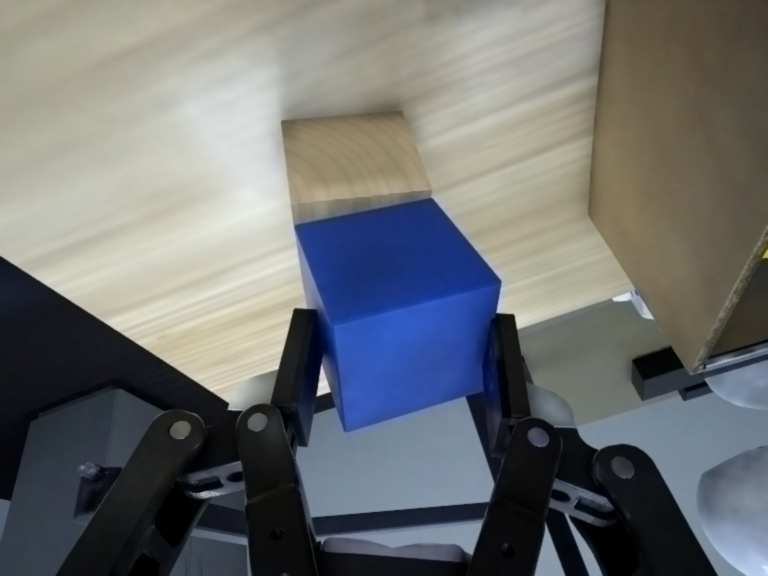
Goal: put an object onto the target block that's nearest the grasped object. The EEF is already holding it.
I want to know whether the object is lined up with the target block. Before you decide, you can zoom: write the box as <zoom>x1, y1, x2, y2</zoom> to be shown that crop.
<zoom>180, 170, 500, 490</zoom>
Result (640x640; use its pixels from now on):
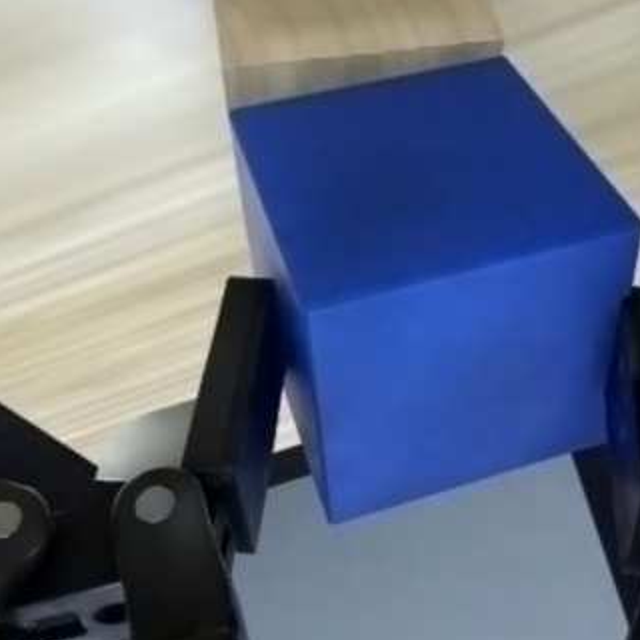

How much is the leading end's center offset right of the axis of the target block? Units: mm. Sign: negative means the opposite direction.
0

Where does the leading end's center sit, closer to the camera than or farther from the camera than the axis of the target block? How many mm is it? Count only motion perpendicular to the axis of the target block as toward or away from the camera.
0 mm

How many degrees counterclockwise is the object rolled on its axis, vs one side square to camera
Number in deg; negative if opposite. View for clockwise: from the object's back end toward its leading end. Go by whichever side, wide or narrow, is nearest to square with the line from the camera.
-19

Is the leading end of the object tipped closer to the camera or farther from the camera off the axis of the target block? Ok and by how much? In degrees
10° farther

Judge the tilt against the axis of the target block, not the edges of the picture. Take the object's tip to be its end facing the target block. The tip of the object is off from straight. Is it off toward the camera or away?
away

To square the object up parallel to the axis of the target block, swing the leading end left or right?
Right

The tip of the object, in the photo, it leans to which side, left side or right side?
left
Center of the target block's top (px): (366, 151)
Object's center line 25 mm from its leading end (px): (420, 277)
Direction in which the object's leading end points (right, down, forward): [-0.33, -0.61, 0.72]
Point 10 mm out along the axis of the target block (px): (375, 189)
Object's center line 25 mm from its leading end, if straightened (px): (401, 300)
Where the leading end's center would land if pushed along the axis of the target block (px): (366, 152)
